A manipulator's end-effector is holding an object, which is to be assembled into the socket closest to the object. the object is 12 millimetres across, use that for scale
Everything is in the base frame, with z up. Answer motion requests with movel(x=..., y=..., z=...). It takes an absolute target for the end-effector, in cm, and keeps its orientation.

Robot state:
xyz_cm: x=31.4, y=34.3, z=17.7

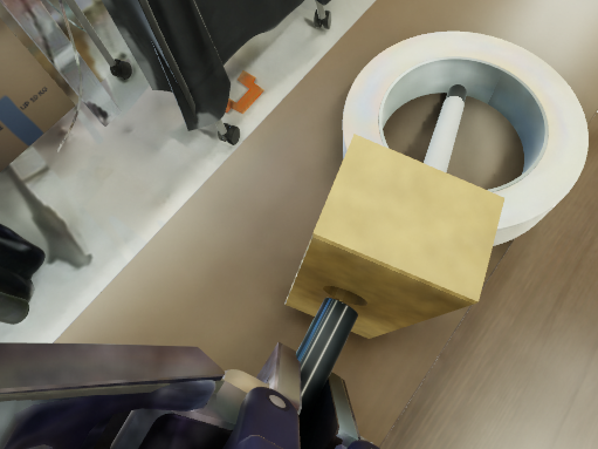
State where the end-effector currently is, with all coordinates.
x=31.4, y=34.3, z=17.7
